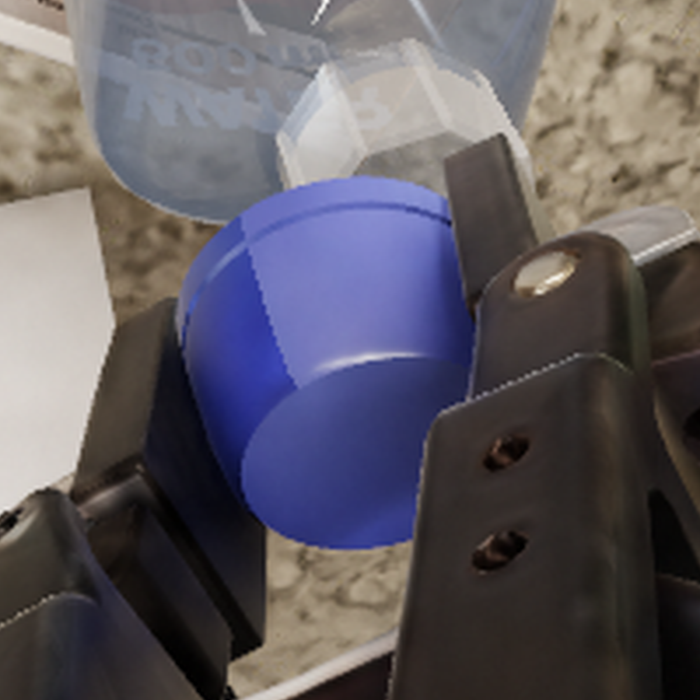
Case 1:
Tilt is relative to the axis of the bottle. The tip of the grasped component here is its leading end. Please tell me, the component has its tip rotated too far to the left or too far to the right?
Too far to the right.
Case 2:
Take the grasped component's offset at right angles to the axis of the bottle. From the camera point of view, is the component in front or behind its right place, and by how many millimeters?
In front, 4 mm
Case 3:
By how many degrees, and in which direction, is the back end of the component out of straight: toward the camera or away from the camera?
4°, away from the camera
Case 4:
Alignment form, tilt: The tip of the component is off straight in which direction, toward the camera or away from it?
The tip is off straight by 4° toward the camera.
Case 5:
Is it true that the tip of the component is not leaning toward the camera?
No
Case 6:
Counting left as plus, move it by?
-11 mm
